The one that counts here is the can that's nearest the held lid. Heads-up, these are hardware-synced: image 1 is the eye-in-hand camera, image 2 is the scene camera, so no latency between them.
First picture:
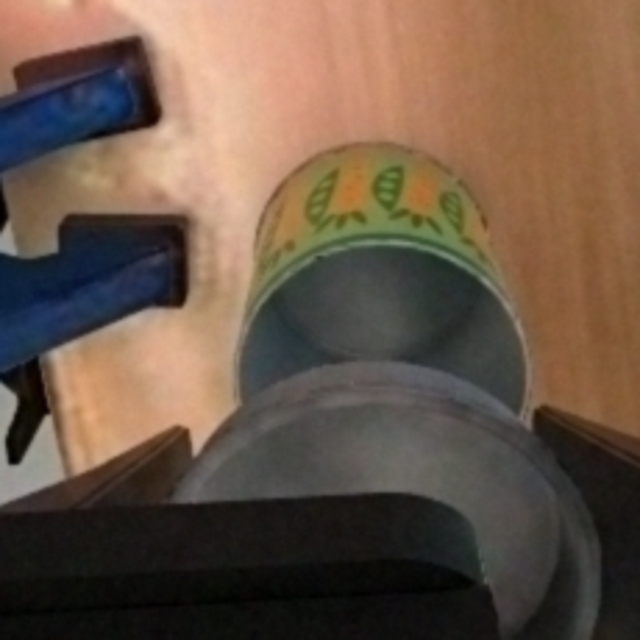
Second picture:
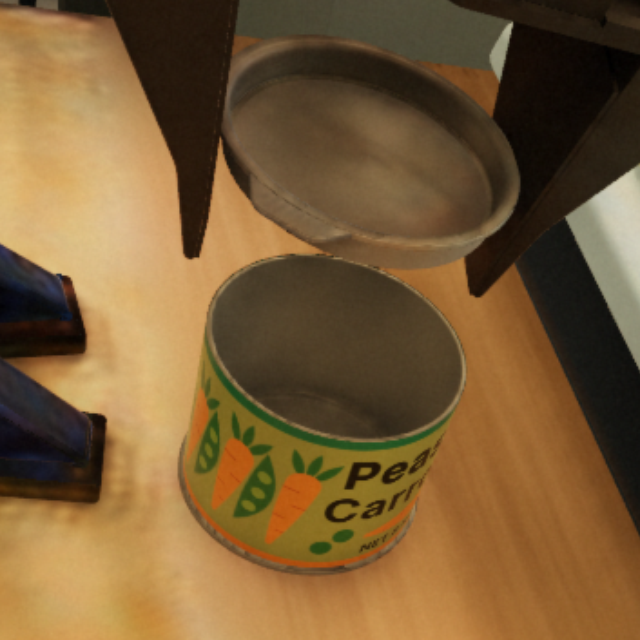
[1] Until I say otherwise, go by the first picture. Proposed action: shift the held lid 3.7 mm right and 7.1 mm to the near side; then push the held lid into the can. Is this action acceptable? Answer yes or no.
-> No. That move goes the wrong way. Tilt the held lid's back end 3° to the near side, pivoting on its leading end. Move the held lid 3.7 mm right and 7.1 mm to the far side. Then push it straight in.

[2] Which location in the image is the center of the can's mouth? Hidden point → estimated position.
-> [382, 380]

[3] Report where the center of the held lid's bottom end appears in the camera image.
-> [370, 530]

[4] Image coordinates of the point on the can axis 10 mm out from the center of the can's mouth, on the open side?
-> [384, 413]

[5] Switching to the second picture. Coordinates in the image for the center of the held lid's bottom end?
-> [363, 170]

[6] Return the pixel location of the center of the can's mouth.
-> [342, 342]

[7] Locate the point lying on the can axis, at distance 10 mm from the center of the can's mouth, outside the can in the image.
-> [351, 312]

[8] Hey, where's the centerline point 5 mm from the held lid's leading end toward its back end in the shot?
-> [369, 152]

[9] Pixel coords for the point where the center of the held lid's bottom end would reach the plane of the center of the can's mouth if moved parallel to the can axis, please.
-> [323, 320]

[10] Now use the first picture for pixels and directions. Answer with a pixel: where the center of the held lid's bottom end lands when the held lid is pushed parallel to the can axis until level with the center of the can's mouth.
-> [362, 350]

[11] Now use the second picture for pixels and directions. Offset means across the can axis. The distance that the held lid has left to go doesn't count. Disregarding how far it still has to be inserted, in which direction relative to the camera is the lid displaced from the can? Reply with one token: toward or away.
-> away

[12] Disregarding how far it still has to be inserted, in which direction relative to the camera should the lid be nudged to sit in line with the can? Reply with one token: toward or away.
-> toward

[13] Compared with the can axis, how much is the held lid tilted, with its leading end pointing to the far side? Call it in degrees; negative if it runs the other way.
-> 2
